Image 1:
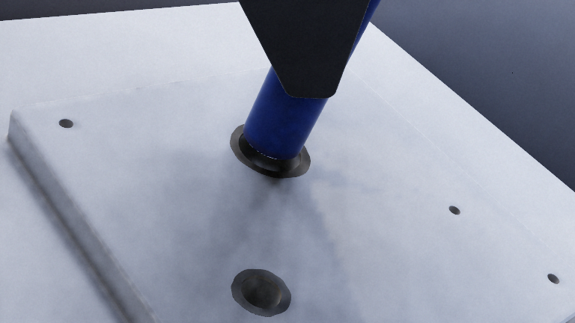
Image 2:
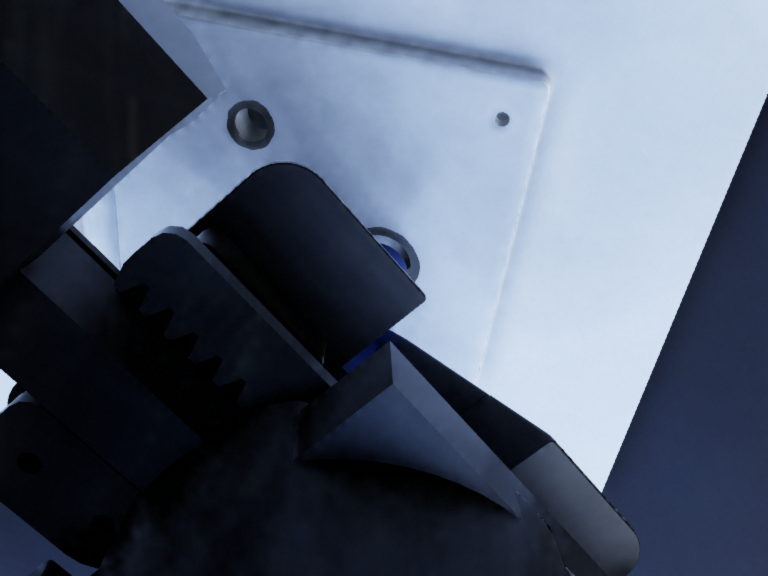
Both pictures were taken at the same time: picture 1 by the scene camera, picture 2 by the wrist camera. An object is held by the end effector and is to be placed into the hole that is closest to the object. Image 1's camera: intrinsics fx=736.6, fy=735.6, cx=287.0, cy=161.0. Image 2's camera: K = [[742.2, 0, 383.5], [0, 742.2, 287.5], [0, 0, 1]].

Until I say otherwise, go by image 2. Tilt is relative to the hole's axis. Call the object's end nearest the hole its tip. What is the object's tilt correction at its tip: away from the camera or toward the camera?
The tip needs 3° away from the camera.
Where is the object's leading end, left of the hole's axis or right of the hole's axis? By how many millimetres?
Right, 0.3 mm
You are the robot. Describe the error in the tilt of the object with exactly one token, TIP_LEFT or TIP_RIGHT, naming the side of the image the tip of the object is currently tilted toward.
TIP_RIGHT
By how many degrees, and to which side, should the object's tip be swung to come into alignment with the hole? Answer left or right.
2 degrees, left
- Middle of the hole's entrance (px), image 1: [270, 149]
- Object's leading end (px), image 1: [271, 139]
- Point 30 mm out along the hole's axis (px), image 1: [308, 54]
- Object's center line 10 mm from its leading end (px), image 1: [286, 110]
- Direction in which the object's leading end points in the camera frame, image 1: [-0.37, 0.72, 0.59]
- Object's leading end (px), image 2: [378, 268]
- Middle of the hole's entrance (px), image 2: [379, 263]
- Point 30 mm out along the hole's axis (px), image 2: [353, 324]
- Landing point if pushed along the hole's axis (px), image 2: [380, 262]
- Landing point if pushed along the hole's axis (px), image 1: [267, 149]
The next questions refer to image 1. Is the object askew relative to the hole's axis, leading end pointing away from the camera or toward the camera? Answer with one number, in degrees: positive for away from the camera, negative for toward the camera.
0
